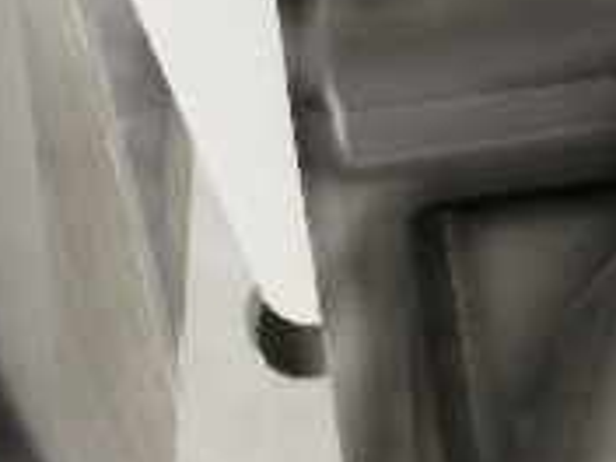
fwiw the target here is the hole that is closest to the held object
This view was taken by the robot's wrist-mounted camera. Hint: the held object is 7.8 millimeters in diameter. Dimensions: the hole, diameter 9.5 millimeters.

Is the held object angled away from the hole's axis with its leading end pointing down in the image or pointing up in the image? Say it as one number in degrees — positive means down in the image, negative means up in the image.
1
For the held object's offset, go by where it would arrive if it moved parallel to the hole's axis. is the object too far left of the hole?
no
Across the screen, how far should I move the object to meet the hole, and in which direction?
1 mm to the left
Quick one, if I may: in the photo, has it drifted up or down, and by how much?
Up, 2 mm
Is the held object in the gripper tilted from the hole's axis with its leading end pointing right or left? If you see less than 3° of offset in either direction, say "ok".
ok
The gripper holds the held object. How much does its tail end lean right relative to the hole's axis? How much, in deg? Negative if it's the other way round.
1
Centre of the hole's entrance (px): (305, 317)
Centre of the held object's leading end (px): (308, 269)
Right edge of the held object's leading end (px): (361, 269)
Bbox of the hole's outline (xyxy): [245, 255, 366, 379]
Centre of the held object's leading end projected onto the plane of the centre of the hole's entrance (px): (318, 290)
